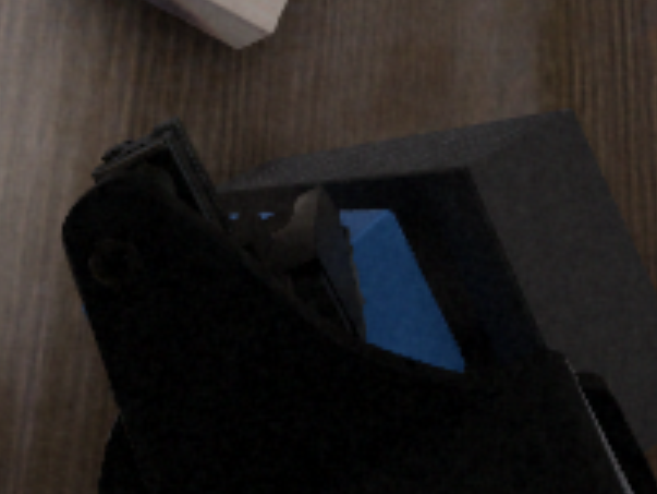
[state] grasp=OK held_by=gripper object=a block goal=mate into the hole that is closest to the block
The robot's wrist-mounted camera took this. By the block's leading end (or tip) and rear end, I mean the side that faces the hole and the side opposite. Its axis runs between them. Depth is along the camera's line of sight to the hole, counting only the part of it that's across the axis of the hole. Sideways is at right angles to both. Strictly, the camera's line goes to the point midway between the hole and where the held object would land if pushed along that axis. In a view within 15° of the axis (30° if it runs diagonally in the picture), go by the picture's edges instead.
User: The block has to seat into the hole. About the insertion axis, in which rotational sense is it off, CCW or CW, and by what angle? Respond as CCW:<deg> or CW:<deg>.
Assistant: CW:7
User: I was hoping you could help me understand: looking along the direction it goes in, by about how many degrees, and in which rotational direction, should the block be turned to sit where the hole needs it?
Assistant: 7° counterclockwise
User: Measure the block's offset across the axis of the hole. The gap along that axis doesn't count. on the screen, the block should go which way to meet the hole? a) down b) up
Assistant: a
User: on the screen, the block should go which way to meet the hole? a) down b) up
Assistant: a
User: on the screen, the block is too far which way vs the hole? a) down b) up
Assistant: b
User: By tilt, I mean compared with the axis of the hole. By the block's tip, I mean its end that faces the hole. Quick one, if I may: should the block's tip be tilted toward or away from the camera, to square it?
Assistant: Toward
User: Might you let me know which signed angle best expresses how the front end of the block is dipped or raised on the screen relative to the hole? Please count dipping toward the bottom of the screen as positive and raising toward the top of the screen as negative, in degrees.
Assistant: -10°
